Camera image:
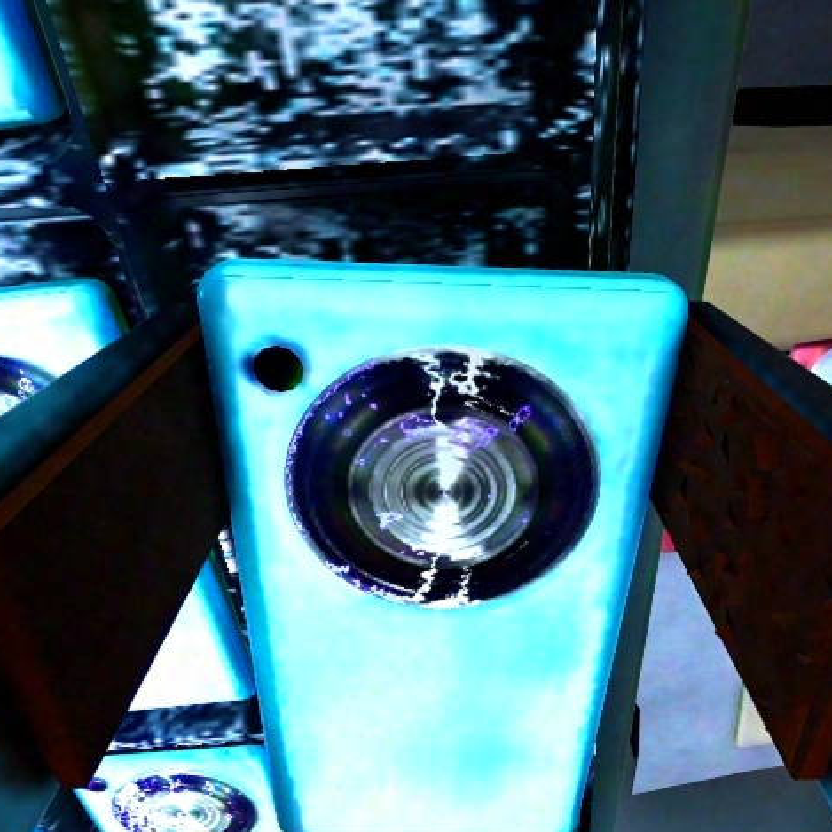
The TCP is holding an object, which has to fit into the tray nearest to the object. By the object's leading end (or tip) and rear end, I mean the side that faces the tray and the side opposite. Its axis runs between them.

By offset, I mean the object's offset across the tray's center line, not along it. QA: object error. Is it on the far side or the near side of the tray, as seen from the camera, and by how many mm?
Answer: Near side, 5.9 mm

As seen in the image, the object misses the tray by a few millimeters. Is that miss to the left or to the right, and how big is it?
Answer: To the right, 7.1 mm

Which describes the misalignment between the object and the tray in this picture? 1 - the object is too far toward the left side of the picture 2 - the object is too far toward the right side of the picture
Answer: 2

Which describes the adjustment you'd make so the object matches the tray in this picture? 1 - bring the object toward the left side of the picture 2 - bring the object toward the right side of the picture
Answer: 1

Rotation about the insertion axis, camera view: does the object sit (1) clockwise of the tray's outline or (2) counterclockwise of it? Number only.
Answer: 1

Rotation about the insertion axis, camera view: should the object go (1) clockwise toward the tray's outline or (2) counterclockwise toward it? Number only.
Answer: 2

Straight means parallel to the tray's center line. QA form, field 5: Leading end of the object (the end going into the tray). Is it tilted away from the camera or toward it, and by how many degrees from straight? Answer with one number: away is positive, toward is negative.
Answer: 2°

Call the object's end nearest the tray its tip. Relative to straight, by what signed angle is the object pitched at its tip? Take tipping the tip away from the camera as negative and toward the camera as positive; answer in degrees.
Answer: -2°

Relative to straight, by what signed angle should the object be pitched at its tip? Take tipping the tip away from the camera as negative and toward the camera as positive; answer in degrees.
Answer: +2°
